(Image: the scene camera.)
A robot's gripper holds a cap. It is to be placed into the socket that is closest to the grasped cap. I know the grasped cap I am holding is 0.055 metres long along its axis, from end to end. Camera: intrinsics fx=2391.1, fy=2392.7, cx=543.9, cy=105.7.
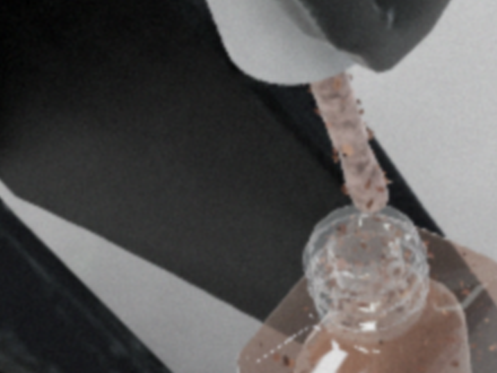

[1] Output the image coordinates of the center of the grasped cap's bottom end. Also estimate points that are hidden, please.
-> [375, 201]
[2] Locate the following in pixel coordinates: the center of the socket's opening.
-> [362, 239]
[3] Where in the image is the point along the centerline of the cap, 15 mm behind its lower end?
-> [338, 95]
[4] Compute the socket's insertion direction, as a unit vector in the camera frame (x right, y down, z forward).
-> [0.04, 0.71, 0.70]
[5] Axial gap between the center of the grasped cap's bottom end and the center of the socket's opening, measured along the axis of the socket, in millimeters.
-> 10.7 mm
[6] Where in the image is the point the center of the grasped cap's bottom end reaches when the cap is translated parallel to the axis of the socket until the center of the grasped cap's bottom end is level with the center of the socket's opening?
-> [386, 277]
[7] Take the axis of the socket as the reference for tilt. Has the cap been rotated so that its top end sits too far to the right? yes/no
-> no
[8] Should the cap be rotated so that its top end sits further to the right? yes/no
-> yes
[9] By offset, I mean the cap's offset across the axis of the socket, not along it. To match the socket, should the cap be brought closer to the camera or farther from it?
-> Farther
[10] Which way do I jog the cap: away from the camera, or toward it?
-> away
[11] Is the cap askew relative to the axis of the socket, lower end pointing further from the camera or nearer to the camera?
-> further
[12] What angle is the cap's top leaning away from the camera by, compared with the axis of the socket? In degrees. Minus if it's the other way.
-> -3
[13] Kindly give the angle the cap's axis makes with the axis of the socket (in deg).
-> 8
